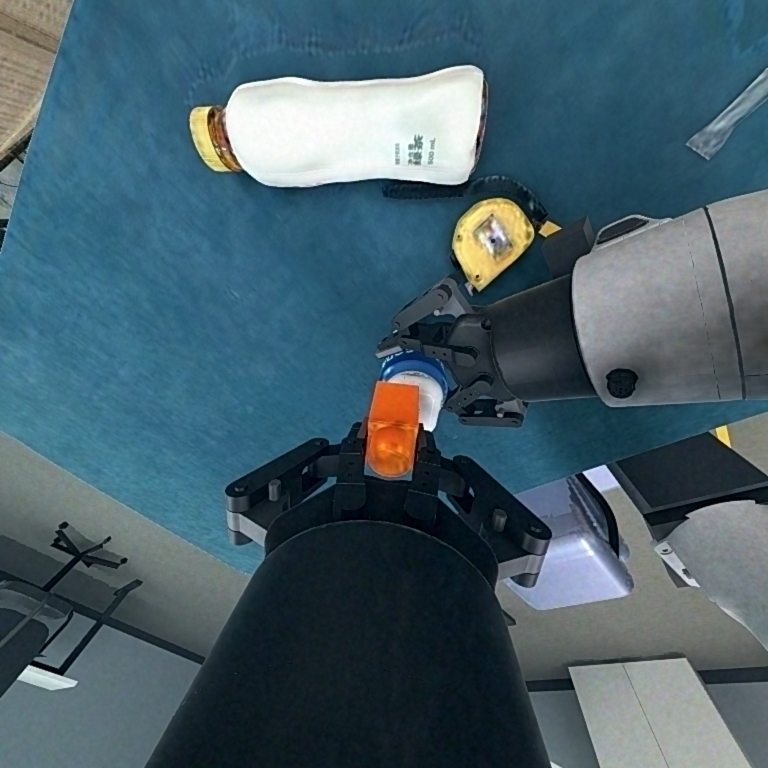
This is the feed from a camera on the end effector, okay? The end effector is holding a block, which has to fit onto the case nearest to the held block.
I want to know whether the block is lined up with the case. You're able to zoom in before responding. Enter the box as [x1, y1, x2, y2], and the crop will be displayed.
[350, 370, 500, 520]
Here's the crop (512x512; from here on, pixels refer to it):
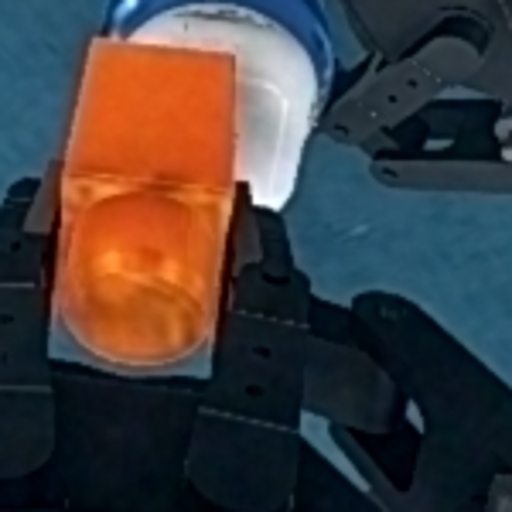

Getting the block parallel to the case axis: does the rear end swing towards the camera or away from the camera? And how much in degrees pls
Towards, 4°

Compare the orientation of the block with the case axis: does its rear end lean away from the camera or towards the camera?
Away

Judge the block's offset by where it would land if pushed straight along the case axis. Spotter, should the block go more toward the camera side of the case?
No

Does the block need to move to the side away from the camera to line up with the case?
Yes

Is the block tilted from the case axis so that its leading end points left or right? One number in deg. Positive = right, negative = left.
-1

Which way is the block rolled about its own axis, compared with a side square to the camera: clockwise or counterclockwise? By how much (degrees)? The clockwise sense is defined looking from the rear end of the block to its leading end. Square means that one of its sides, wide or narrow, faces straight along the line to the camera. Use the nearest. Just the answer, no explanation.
0°
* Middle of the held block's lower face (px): (151, 155)
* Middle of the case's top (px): (208, 148)
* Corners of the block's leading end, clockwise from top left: (92, 35), (235, 52), (200, 256), (80, 241)
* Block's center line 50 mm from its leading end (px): (130, 339)
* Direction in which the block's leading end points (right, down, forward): [0.11, -0.57, 0.81]
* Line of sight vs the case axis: 37°
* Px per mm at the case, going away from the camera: 3.4
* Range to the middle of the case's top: 22.1 cm
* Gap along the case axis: 9.4 mm
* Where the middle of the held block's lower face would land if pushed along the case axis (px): (154, 130)
